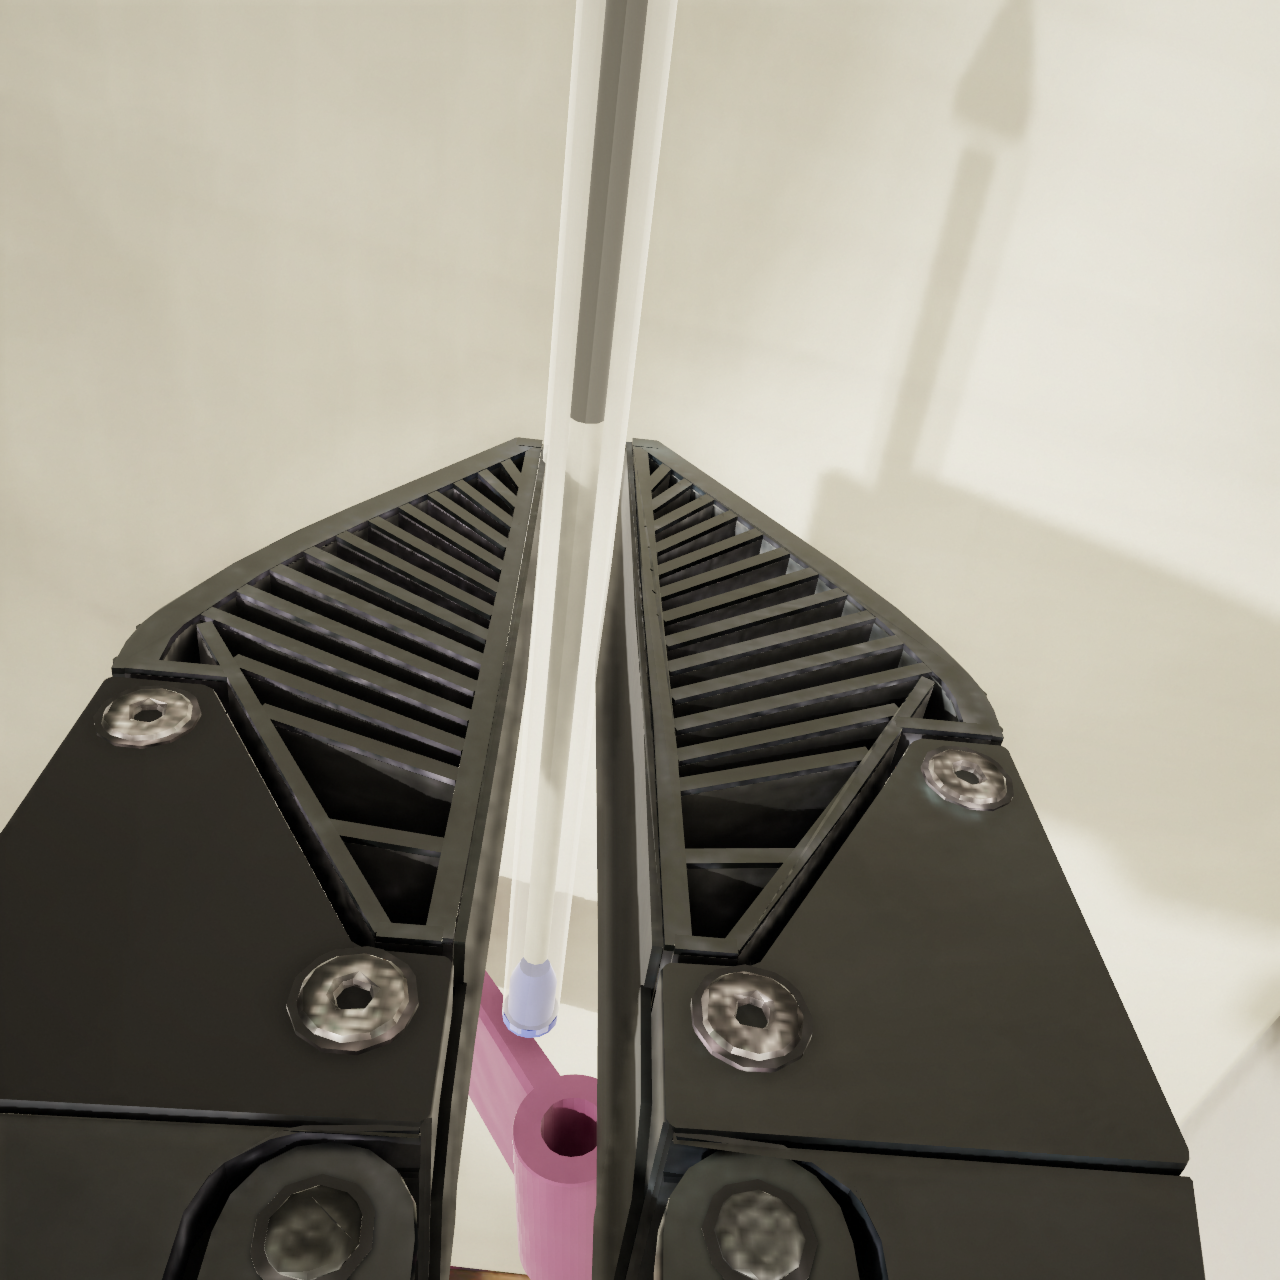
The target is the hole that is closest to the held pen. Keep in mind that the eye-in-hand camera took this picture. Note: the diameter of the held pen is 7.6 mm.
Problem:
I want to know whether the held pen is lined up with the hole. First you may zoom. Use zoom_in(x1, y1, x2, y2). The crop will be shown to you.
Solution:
zoom_in(300, 690, 760, 1150)
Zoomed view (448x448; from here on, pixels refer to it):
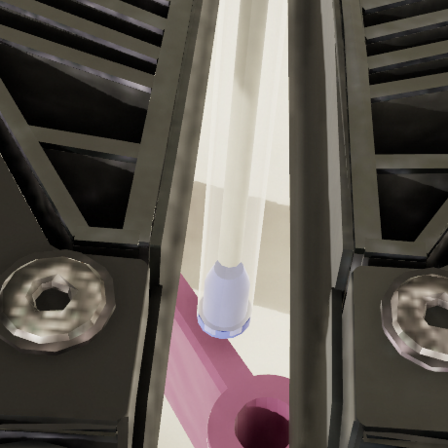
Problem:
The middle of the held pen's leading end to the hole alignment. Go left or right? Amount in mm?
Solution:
5.6 mm right
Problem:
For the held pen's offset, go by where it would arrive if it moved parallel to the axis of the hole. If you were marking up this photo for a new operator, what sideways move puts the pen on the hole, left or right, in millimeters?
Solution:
Right, 5.6 mm
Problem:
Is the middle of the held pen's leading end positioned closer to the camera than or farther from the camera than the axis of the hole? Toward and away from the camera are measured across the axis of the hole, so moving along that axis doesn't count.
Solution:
Farther
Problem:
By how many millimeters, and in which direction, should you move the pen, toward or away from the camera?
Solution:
7.5 mm toward the camera
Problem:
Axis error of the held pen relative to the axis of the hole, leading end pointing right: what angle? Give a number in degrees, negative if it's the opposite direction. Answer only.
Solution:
-4.8
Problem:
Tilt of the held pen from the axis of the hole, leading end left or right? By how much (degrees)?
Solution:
4.8° left
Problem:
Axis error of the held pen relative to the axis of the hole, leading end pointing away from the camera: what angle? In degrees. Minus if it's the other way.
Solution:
0.5
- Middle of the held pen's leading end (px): (223, 320)
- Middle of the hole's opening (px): (265, 425)
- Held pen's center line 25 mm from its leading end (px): (235, 194)
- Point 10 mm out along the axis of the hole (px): (265, 381)
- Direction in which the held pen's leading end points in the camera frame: [-0.12, 0.83, 0.55]
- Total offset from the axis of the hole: 9.3 mm
